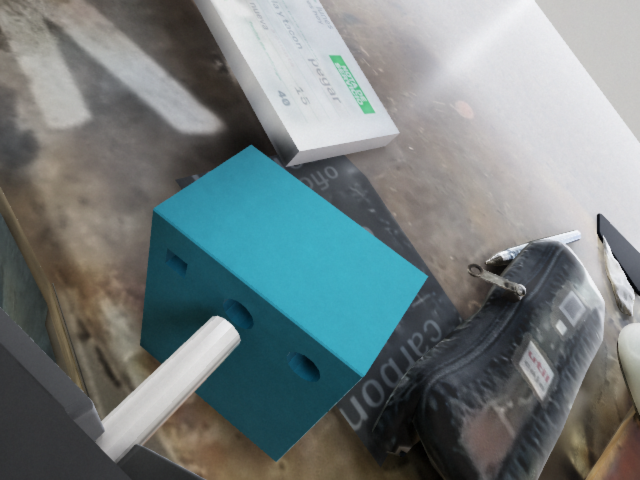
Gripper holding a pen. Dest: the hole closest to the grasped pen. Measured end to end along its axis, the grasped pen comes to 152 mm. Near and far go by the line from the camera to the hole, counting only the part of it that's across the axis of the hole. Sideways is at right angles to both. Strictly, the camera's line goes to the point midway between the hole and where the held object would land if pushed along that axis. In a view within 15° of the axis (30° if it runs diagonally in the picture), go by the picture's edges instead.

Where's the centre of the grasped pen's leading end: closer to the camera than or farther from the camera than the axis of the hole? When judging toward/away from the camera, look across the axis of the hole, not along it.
Closer
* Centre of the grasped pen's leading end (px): [225, 330]
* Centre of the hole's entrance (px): [238, 314]
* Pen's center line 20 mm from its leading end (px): [169, 386]
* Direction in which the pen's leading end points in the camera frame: [0.54, -0.54, 0.65]

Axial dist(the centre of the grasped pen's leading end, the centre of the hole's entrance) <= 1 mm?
No
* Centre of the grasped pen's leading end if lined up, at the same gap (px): [220, 332]
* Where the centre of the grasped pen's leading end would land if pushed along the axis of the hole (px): [243, 312]
